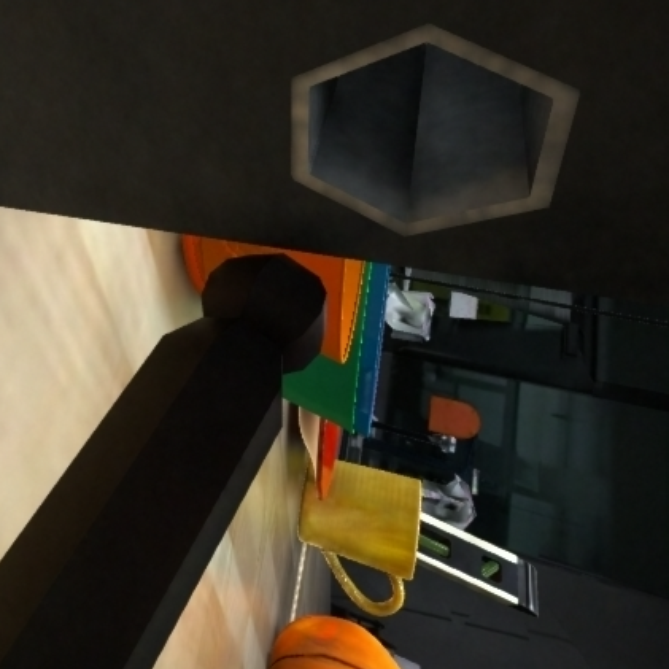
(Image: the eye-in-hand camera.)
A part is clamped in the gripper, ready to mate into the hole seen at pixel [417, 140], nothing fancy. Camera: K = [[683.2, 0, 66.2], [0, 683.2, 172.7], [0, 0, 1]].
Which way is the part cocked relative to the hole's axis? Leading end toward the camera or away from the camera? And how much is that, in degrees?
Toward, 5°
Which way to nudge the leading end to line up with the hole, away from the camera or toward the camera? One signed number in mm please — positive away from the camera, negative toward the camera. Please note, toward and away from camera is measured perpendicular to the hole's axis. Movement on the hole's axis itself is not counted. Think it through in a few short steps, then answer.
Leading end at (285, 277), hole at (417, 140)
Gap along the axis ≈ 2.9 mm
Pushed straight in, it lands at (292, 254)
Its miss has a component of 134.6 px away from the camera
Scale that way ≈ 10.44 px/mm
Offset = 134.6 / 10.44 = 12.9 mm
So: -12.9
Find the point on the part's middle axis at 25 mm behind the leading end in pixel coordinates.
(109, 552)
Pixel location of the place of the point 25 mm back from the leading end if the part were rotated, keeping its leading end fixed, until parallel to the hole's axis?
(195, 587)
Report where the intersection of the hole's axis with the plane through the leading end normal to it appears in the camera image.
(414, 164)
